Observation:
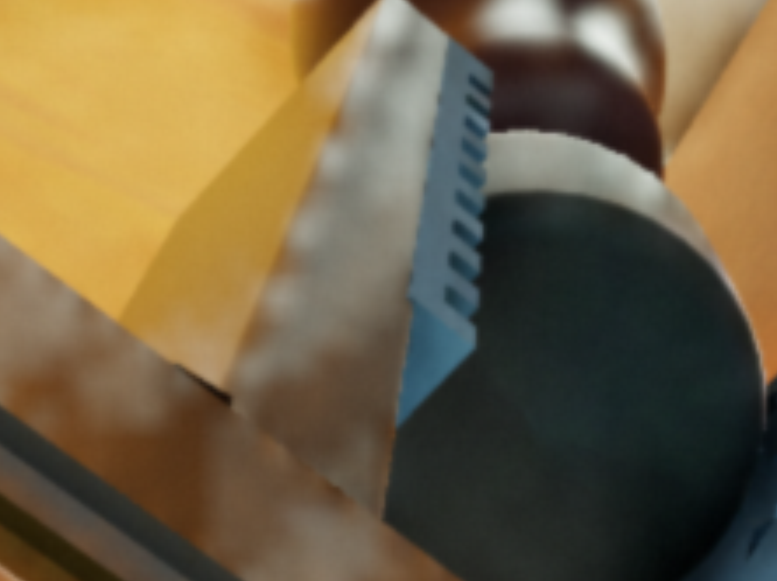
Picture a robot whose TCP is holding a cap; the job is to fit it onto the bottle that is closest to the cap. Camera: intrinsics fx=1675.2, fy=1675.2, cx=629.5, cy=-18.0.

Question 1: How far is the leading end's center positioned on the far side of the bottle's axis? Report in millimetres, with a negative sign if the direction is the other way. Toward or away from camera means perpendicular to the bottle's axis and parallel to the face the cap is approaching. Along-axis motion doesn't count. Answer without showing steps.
-3.2
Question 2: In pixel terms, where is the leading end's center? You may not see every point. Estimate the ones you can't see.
[515, 336]
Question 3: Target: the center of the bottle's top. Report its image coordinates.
[542, 187]
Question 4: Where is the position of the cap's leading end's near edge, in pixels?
[440, 142]
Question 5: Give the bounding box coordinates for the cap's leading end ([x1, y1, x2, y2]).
[295, 128, 728, 535]
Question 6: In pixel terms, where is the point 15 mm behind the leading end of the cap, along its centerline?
[530, 430]
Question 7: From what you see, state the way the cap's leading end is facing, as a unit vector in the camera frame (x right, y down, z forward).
[-0.13, -0.20, 0.97]
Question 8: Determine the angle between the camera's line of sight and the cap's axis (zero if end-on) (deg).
24°
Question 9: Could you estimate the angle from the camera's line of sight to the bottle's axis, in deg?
19°
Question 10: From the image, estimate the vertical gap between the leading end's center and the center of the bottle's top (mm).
38.4 mm
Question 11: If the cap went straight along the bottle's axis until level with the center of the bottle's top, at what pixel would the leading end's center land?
[468, 182]
